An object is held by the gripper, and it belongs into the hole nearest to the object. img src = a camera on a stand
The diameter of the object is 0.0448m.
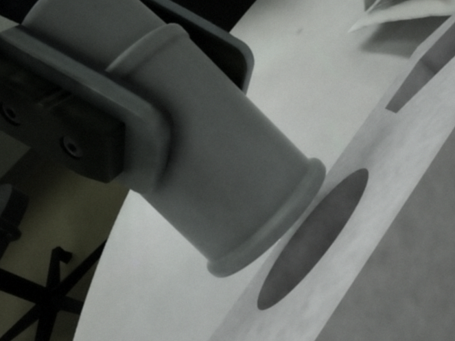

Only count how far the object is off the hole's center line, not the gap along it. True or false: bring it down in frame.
False
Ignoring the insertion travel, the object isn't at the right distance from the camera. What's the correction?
Bring it closer to the camera.
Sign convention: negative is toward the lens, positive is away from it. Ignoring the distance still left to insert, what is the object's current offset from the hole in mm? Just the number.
4.8
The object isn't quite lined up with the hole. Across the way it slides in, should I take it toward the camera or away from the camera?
toward
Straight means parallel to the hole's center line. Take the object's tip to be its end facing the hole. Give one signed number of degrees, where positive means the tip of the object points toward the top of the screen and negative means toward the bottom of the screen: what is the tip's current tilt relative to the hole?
-8
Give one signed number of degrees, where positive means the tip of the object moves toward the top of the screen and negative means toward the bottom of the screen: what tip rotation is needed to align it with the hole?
8
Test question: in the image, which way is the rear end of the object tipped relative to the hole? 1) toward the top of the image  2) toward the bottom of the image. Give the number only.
1
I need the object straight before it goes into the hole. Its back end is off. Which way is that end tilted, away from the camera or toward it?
Toward the camera.
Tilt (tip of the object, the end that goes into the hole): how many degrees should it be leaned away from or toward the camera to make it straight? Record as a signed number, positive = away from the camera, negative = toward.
-8°
